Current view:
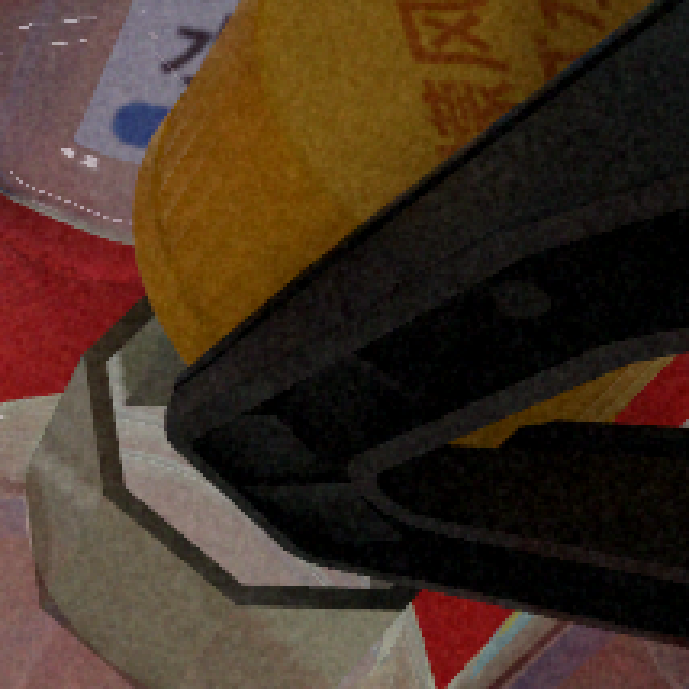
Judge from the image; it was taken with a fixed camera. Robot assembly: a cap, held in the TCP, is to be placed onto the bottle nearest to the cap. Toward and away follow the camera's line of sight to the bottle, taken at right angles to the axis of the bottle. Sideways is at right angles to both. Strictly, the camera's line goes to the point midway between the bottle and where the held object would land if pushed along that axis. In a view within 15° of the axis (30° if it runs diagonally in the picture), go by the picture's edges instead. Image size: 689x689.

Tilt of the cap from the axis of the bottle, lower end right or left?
Left
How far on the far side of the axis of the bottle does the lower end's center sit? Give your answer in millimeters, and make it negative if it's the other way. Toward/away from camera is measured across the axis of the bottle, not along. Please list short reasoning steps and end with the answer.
Lower end at [385, 261], bottle at [286, 429]
Gap along the axis ≈ 7.4 mm
Pushed straight on, it lands at [341, 326]
Its miss has a component of 117.5 px to the far side
Scale that way ≈ 12.92 px/mm
Offset = 117.5 / 12.92 = 9.1 mm
Answer: 9.1
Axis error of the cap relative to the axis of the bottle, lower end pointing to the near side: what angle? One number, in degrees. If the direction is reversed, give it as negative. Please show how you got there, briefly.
Lower end at [385, 261]
10 mm back along its center line: [457, 170]
If it were straight, that would be at [450, 164]
The difference has a component of 1.4 px to the near side
At about 13.28 px/mm, that's 1.4 / 13.28 = 0.1 mm
Its tail end leans asin(0.1 / 10) = 1° that way, so its lower end points to the far side
Answer: -1
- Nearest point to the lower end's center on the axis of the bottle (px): [328, 367]
